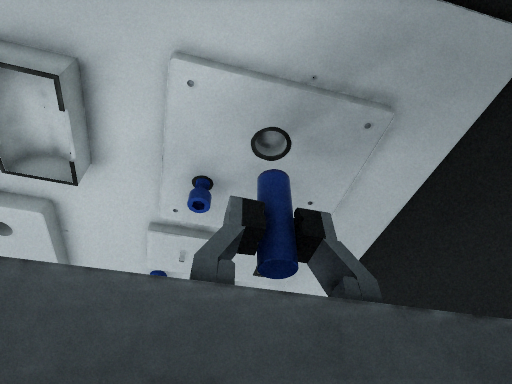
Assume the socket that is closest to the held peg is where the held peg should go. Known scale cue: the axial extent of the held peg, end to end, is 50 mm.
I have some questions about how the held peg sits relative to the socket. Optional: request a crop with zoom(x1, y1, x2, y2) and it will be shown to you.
zoom(140, 80, 380, 320)
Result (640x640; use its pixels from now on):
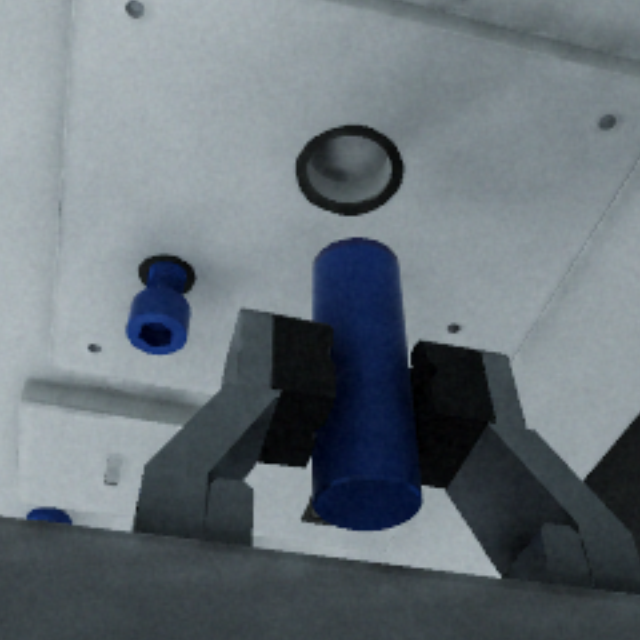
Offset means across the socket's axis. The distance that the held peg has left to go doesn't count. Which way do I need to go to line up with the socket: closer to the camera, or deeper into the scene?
Closer to the camera.
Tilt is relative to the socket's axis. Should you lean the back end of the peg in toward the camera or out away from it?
toward
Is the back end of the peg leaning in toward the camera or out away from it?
away
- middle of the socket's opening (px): [349, 171]
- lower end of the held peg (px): [355, 267]
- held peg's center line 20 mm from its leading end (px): [359, 350]
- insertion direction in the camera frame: [0.01, -0.70, 0.72]
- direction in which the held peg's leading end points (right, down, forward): [0.00, -0.73, 0.68]
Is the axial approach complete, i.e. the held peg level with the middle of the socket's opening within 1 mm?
no
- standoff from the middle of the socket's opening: 23.4 mm
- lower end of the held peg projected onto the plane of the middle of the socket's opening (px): [352, 191]
